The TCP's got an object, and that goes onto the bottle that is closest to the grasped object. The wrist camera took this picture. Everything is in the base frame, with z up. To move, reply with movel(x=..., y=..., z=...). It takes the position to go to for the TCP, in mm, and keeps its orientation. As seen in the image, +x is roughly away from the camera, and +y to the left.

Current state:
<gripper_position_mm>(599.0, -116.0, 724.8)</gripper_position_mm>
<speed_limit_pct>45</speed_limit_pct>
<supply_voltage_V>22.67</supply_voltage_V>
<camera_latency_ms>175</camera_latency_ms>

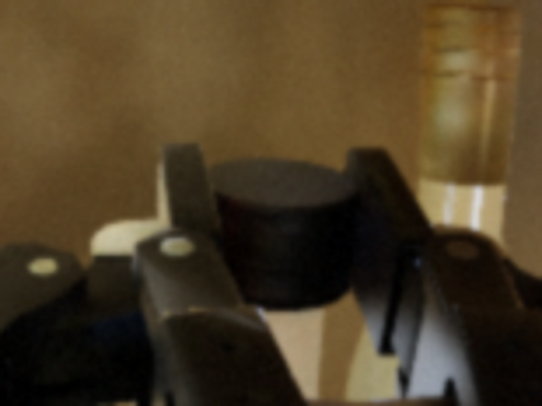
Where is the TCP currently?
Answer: (599.0, -116.0, 724.8)

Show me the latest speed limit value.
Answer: 45%
